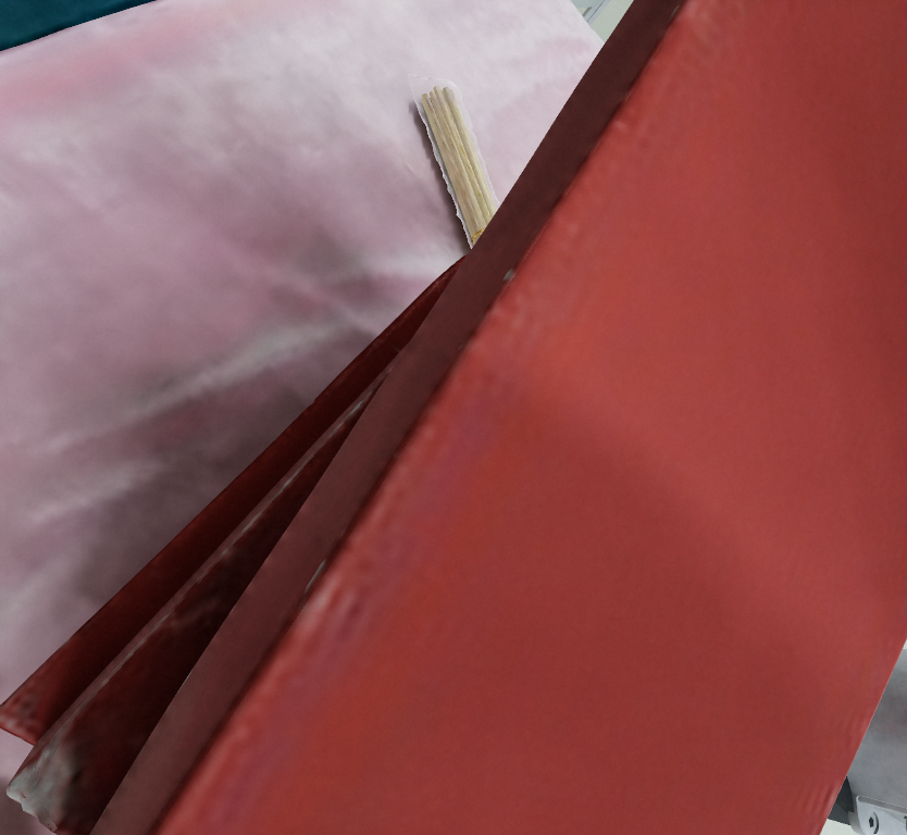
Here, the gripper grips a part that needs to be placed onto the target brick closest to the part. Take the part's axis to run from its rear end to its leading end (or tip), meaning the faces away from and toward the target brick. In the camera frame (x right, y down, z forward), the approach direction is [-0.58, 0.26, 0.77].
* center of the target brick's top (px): (502, 502)
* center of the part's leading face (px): (595, 475)
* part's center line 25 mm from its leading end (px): (648, 494)
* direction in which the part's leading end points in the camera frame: [-0.42, -0.08, 0.91]
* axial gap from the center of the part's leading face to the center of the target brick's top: 50.2 mm
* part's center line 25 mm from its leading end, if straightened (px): (663, 455)
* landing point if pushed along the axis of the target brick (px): (499, 502)

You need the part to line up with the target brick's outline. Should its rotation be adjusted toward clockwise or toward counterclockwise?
It should be adjusted toward clockwise.

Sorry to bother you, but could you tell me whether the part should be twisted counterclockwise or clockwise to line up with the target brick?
Clockwise

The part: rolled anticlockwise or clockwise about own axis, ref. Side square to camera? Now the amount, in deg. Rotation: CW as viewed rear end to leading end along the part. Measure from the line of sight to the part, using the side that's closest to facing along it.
11 deg clockwise

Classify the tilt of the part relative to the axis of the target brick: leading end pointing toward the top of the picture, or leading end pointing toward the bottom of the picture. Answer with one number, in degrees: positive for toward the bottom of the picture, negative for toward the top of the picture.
-17

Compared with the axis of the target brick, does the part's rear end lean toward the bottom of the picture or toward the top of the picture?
down

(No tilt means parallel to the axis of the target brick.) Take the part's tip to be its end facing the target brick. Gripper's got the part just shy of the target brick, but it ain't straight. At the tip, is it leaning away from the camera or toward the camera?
Away
